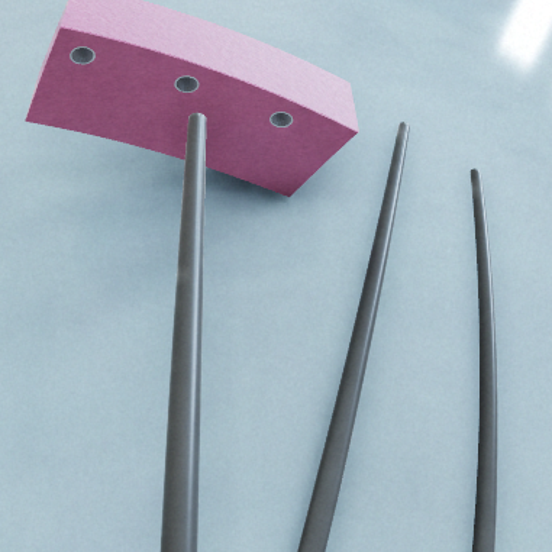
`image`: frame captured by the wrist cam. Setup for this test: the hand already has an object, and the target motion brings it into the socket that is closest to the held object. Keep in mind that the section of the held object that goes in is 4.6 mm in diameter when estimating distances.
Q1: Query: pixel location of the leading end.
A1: (197, 117)

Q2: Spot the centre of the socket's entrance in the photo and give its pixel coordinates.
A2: (186, 84)

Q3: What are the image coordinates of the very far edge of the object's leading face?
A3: (196, 123)

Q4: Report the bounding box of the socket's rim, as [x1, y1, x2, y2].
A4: [176, 77, 197, 91]

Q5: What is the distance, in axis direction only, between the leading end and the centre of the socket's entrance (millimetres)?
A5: 19 mm

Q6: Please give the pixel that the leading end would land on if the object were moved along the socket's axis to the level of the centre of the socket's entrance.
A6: (199, 77)

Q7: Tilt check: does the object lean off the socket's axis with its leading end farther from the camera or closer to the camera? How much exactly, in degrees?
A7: farther, 4°

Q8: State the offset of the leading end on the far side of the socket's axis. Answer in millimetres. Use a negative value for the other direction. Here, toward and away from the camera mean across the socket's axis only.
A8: -3

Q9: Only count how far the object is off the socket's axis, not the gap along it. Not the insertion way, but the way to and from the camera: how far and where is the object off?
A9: 3 mm too close to the camera
